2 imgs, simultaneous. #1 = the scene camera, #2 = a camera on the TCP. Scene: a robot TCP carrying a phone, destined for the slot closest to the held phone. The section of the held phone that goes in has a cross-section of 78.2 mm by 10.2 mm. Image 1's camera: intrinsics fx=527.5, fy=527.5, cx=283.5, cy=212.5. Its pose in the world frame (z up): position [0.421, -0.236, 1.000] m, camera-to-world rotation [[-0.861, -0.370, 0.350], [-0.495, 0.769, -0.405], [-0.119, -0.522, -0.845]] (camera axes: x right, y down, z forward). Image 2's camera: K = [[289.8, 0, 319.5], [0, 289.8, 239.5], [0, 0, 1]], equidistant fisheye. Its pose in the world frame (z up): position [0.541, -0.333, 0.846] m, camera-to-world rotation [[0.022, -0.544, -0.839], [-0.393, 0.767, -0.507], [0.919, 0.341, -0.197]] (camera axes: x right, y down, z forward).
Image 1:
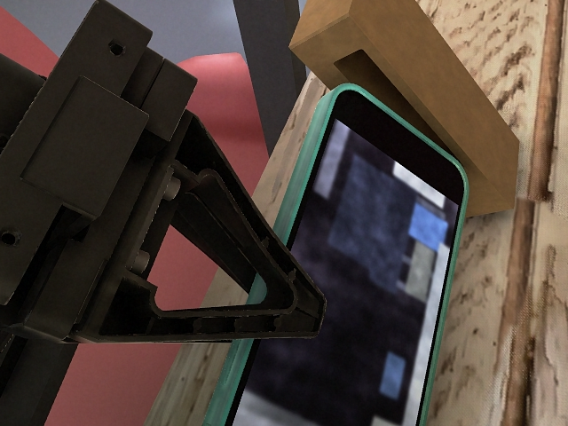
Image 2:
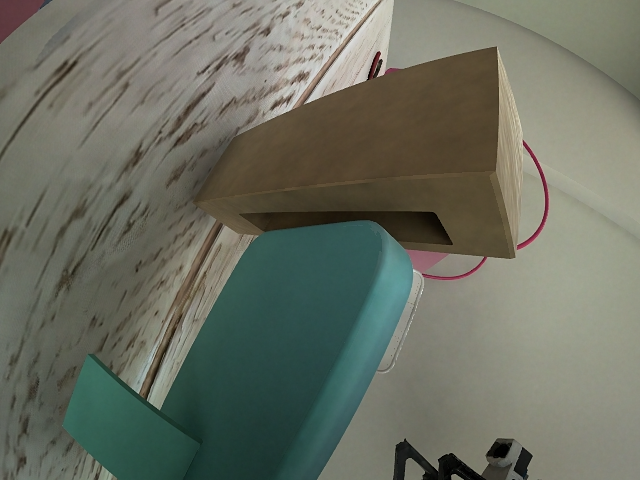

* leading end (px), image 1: (403, 128)
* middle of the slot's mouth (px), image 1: (406, 122)
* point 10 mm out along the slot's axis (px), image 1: (402, 140)
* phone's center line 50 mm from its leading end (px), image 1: (375, 232)
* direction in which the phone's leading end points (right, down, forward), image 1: [0.30, -0.86, 0.42]
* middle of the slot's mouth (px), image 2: (317, 224)
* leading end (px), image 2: (313, 235)
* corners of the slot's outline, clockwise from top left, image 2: (237, 213), (434, 210), (454, 245), (263, 231)
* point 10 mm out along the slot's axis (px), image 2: (304, 253)
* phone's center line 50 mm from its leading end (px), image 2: (234, 383)
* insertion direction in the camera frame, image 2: [0.39, -0.87, 0.29]
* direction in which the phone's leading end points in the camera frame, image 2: [0.44, -0.84, 0.32]
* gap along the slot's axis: 3.9 mm
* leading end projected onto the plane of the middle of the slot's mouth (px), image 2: (318, 224)
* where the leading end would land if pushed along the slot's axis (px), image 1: (404, 121)
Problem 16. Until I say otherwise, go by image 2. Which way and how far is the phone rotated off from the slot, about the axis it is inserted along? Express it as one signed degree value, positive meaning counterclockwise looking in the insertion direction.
+11.0°
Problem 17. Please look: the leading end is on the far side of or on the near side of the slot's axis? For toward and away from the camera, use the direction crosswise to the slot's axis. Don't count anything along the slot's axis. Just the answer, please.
near side
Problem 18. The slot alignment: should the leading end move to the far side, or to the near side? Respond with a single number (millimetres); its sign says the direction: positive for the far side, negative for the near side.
0.8
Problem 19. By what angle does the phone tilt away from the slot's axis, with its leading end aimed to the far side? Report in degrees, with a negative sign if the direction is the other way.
1.3
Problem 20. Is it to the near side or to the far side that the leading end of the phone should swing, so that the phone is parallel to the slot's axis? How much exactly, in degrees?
near side, 1.3 degrees
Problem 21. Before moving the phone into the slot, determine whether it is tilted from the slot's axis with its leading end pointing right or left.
right
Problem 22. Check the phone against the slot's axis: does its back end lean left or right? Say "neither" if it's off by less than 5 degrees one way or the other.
neither
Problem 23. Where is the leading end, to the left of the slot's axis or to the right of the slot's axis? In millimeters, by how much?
right, 0.3 mm
